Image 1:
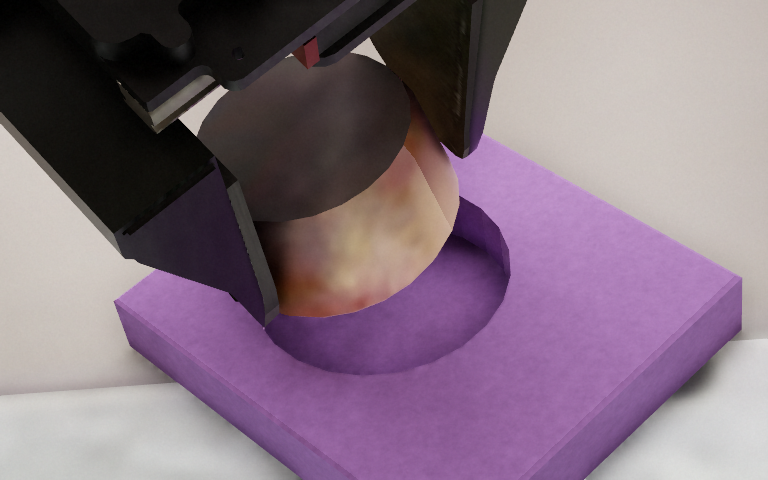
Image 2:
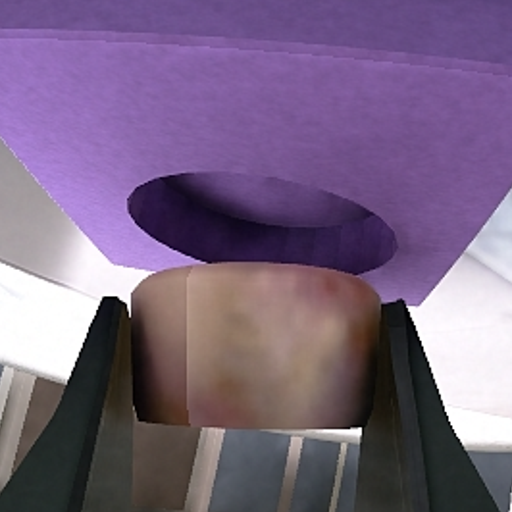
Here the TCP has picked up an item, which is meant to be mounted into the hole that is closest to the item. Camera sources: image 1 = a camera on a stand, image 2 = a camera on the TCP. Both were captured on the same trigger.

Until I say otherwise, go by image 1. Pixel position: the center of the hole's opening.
(380, 274)

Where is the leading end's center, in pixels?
(340, 222)

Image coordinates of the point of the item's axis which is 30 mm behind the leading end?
(300, 132)

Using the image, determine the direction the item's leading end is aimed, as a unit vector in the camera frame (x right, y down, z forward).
[0.26, 0.62, 0.74]

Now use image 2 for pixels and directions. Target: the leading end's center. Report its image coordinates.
(256, 294)

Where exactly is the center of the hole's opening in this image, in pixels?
(260, 236)

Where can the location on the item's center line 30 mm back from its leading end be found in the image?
(251, 428)

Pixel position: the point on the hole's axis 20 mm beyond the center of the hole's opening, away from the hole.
(243, 327)

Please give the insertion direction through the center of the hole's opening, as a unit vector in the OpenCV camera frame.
[0.20, -0.85, 0.48]

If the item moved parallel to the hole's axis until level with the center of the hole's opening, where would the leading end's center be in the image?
(263, 253)

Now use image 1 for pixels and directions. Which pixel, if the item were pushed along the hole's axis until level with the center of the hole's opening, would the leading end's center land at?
(346, 253)

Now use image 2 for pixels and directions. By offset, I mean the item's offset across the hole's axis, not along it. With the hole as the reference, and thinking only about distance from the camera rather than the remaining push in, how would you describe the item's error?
Further from the camera than the target

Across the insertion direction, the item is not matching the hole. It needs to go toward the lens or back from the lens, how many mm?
Toward the lens, 10.5 mm.

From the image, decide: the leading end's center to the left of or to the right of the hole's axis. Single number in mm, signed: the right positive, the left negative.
1.4

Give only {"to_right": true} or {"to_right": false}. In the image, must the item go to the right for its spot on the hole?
{"to_right": false}

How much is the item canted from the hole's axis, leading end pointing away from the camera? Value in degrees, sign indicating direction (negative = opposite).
-1

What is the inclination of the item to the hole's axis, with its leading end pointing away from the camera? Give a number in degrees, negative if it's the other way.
-1

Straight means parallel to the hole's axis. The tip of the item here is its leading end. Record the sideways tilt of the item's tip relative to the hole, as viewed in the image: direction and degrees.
Left, 8°

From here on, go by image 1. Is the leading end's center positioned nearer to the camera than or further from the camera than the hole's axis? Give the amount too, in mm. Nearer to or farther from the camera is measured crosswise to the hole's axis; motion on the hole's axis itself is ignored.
further, 8.5 mm

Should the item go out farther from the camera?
No
